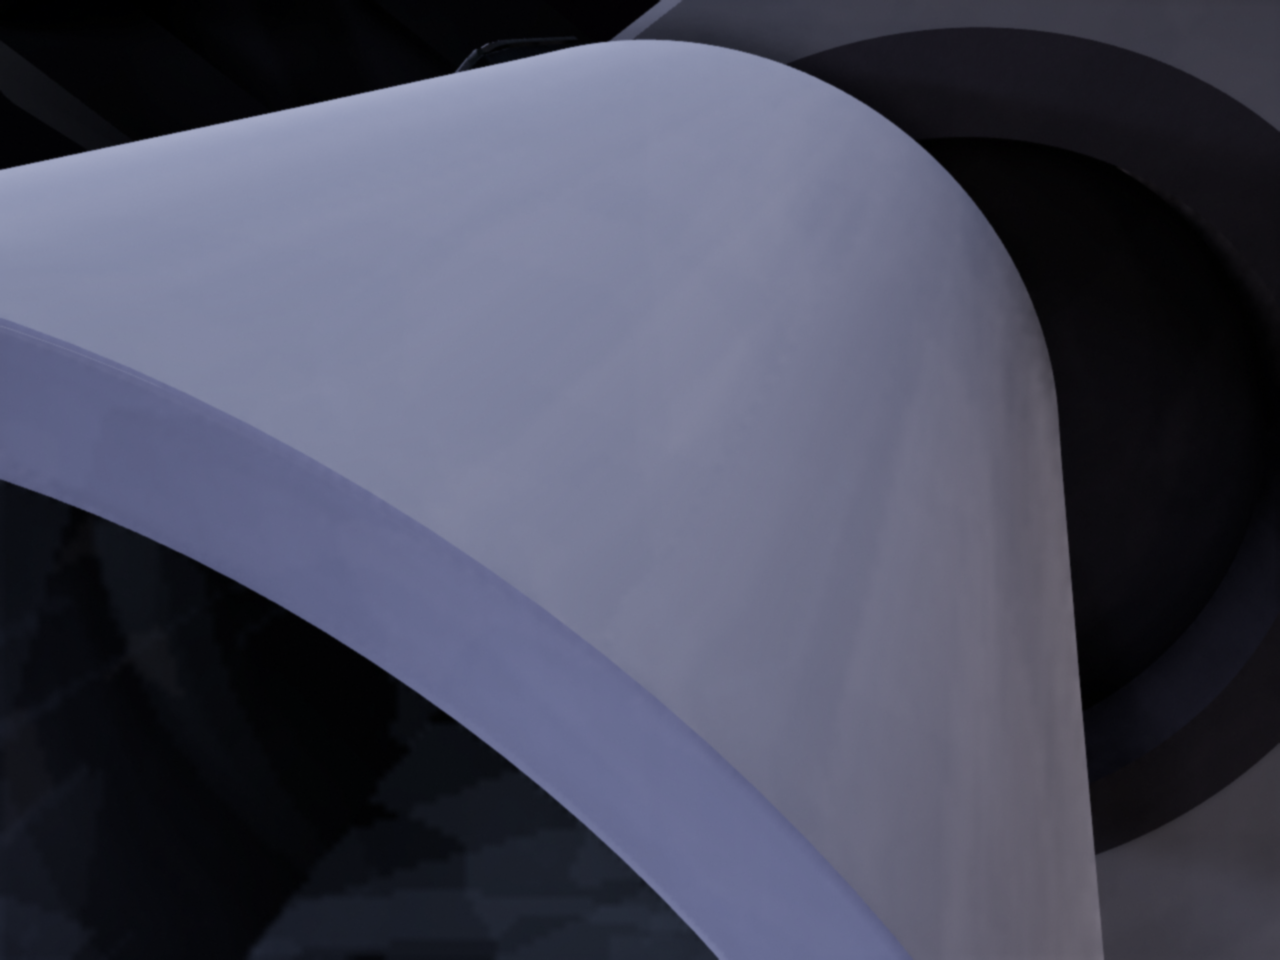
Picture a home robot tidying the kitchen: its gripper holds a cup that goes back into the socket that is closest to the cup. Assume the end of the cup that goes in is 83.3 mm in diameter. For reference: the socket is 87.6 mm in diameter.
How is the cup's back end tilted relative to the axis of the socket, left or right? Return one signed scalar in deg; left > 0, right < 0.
13
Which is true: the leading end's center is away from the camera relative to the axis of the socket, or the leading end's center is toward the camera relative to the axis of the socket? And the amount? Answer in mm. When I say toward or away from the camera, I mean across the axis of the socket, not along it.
toward, 18 mm
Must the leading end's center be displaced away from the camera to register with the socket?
yes
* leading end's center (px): [654, 445]
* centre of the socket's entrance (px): [932, 516]
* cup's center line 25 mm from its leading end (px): [580, 545]
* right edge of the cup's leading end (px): [1058, 414]
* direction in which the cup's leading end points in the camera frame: [0.28, -0.39, 0.88]
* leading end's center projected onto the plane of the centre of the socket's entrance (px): [659, 413]
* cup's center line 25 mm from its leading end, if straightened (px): [639, 542]
